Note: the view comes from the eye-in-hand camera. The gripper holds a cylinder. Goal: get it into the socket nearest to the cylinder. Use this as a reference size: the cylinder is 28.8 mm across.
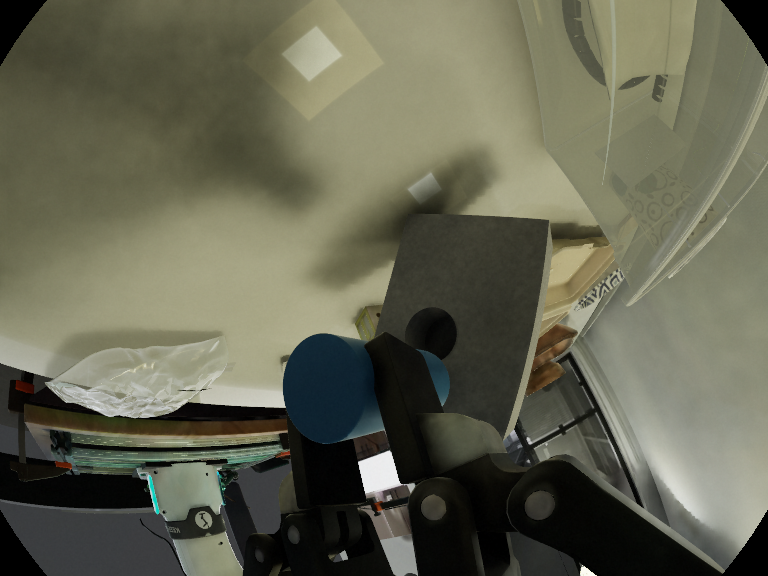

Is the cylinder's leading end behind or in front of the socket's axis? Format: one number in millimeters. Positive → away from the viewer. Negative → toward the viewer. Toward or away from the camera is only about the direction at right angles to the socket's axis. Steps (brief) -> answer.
Leading end at (417, 384), socket at (429, 334)
Gap along the axis ≈ 31.2 mm
Pushed straight in, it lands at (444, 383)
Its miss has a component of 22.9 px toward the viewer
Scale that way ≈ 1.78 px/mm
Offset = 22.9 / 1.78 = 12.9 mm
=> -12.9
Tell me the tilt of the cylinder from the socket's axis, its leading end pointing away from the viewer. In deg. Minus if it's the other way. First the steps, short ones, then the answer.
Leading end at (417, 384)
50 mm back along its center line: (340, 388)
If it were straight, that would be at (338, 383)
The difference has a component of 3.3 px toward the viewer
At about 2.8 px/mm, that's 3.3 / 2.8 = 1.2 mm
Its tail end leans asin(1.2 / 50) = 1° that way, so its leading end points away from the viewer
=> 1
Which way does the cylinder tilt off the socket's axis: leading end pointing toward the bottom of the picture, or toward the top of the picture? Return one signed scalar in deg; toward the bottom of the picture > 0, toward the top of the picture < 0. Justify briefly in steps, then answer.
Leading end at (417, 384)
50 mm back along its center line: (340, 388)
If it were straight, that would be at (338, 383)
The difference has a component of 4.3 px toward the bottom of the picture
At about 3.51 px/mm, that's 4.3 / 3.51 = 1.2 mm
Its tail end leans asin(1.2 / 50) = 1° that way, so its leading end points toward the top of the picture
=> -1
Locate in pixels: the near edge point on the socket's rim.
(456, 338)
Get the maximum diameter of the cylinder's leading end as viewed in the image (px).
68 px
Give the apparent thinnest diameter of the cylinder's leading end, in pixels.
63 px
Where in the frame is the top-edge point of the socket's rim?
(434, 307)
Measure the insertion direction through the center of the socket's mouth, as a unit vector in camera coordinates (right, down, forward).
[0.53, 0.27, 0.80]
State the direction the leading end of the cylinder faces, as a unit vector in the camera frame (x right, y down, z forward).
[0.52, 0.24, 0.82]
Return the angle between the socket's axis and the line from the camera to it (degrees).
25 degrees
